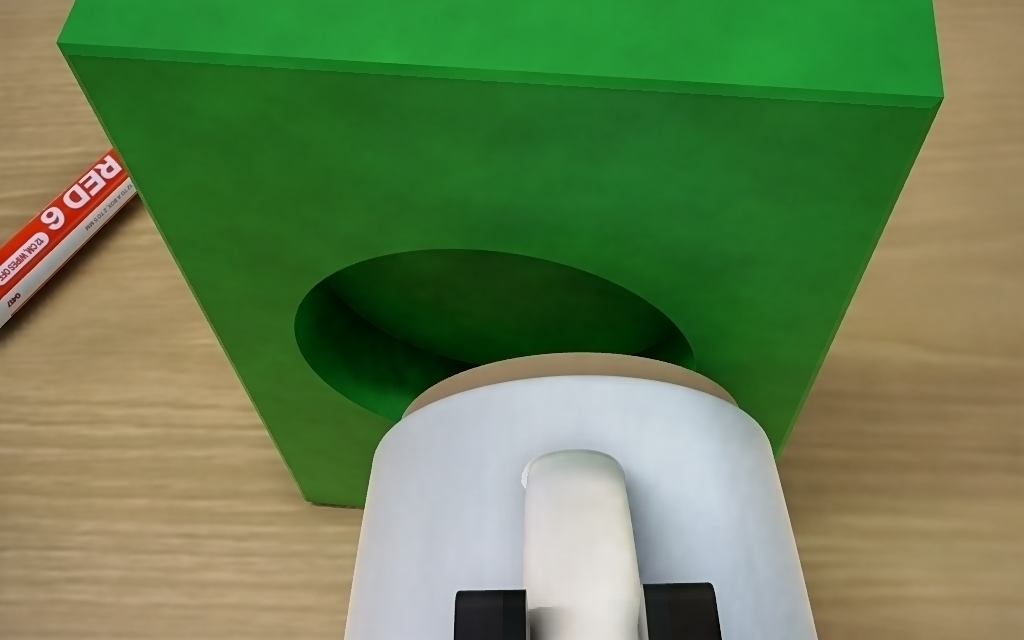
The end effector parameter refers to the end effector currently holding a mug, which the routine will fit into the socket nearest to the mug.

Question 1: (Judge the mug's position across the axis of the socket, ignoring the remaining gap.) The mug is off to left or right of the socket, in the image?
Right
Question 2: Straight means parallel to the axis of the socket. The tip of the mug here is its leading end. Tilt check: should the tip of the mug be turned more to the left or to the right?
right
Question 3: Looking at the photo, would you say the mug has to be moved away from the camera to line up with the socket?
No
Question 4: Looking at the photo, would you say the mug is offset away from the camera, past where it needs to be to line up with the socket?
Yes
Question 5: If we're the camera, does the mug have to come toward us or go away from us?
toward us
